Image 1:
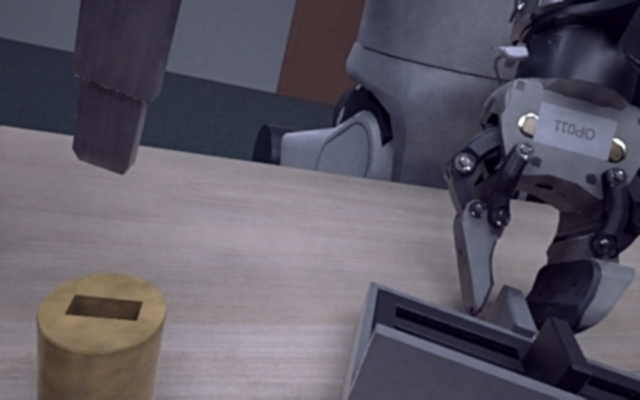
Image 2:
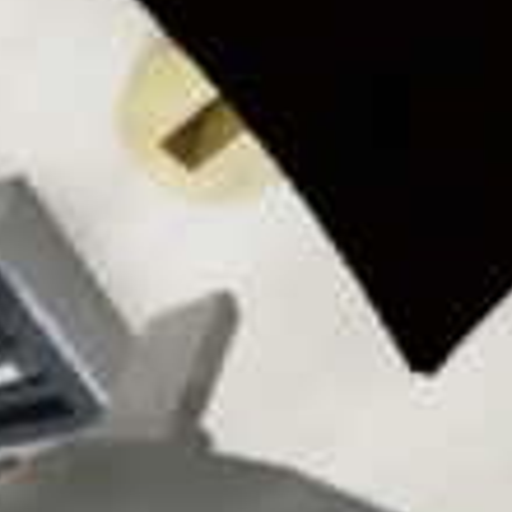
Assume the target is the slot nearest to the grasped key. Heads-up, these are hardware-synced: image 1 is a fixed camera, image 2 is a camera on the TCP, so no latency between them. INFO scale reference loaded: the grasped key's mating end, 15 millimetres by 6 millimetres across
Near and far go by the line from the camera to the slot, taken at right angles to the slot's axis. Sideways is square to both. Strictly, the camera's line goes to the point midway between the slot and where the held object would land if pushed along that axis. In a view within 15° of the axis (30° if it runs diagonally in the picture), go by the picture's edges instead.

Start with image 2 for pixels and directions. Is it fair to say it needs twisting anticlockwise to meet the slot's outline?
Yes
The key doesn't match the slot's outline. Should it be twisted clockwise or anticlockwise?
anticlockwise
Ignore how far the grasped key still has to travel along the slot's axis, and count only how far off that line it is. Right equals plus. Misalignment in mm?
3 mm
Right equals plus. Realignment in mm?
-3 mm
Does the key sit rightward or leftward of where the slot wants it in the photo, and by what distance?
Rightward, 3 mm
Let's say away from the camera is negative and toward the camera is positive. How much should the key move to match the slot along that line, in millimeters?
-2 mm
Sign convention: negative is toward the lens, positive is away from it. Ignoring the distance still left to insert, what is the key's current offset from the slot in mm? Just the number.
-2
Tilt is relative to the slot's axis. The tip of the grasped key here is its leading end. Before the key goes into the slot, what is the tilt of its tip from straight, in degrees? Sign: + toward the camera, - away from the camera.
+2°
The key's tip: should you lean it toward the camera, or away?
away
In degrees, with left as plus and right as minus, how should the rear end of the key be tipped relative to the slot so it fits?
-10°
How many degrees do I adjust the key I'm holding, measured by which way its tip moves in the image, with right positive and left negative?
-10°
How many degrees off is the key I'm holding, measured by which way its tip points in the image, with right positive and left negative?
10°
